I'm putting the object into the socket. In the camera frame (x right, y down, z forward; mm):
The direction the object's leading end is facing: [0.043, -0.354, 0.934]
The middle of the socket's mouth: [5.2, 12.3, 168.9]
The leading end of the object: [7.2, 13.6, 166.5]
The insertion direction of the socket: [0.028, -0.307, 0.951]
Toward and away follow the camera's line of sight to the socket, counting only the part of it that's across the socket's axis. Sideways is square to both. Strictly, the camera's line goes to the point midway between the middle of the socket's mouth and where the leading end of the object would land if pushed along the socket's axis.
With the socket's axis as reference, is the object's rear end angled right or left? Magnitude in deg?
Left, 1°

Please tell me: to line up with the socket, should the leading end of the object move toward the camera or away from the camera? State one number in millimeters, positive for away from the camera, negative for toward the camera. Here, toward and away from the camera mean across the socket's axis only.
-0.6

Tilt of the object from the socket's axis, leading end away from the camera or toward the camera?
Toward
